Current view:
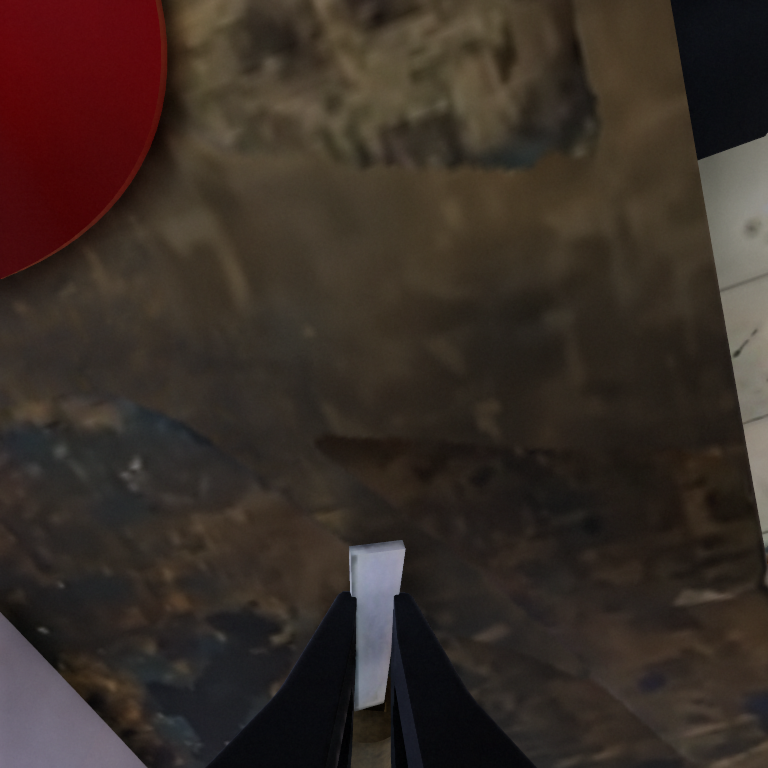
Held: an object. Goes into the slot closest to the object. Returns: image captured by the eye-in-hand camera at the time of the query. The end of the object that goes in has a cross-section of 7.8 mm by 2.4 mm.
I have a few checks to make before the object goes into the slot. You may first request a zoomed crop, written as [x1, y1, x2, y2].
[250, 568, 450, 768]
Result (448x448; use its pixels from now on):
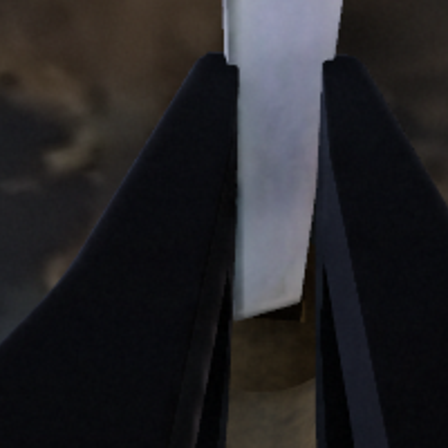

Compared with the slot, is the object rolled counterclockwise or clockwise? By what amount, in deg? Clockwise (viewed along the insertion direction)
counterclockwise, 12°

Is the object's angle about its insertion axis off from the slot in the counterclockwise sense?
Yes.

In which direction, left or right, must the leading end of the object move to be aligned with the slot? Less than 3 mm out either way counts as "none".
none

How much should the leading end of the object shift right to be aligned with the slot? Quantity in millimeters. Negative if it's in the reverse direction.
-1

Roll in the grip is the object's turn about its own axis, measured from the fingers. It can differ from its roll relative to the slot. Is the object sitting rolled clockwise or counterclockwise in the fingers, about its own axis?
counterclockwise

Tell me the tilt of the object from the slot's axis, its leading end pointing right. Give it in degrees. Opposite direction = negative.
3

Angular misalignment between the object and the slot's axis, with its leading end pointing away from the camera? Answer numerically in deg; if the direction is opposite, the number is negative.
2

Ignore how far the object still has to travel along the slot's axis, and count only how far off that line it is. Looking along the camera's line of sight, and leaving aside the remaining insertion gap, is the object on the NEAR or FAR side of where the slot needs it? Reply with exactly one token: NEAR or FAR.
NEAR

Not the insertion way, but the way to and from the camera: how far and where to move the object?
2 mm farther from the camera

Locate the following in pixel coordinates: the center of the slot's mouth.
[257, 302]

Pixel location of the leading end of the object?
[264, 304]

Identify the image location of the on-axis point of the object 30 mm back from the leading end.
[279, 32]

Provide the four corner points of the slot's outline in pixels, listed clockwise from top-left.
[210, 282], [305, 291], [305, 322], [207, 313]

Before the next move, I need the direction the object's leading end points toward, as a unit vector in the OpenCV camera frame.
[-0.05, 0.92, 0.38]

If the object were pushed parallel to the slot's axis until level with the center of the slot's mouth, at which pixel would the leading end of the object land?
[262, 319]

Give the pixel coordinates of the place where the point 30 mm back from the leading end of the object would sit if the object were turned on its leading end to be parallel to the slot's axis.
[301, 27]

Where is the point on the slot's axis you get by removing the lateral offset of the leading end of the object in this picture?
[258, 287]
